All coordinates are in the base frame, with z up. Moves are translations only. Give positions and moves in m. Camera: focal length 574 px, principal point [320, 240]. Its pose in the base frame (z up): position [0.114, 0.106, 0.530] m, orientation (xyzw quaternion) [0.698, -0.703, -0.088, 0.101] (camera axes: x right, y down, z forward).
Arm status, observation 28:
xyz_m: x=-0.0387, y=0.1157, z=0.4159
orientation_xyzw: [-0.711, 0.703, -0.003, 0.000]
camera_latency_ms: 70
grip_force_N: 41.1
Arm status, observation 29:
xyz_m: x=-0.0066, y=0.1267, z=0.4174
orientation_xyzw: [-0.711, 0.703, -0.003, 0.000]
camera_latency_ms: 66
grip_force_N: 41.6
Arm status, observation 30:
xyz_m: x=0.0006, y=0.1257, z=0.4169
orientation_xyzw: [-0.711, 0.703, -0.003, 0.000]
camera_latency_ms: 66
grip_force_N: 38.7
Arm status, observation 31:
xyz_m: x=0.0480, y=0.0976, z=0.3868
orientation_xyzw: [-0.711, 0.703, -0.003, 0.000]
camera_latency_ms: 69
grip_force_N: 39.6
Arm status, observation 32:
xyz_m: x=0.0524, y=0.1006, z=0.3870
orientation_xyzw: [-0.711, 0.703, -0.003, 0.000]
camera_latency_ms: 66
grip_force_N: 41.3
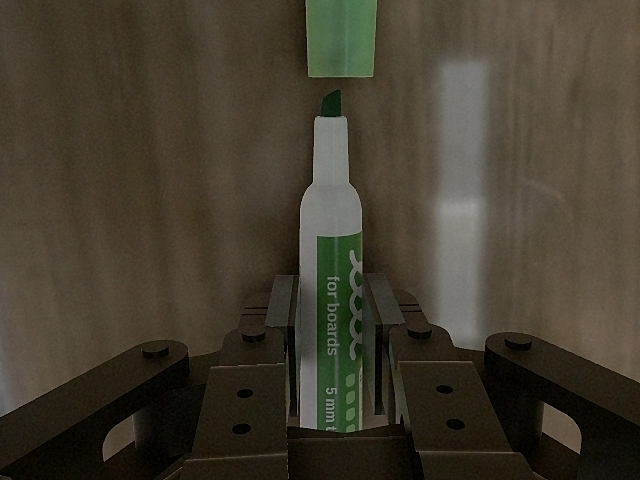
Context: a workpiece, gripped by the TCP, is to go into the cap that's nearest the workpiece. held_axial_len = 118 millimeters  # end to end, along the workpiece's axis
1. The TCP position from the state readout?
x=0.0524, y=0.1006, z=0.3870
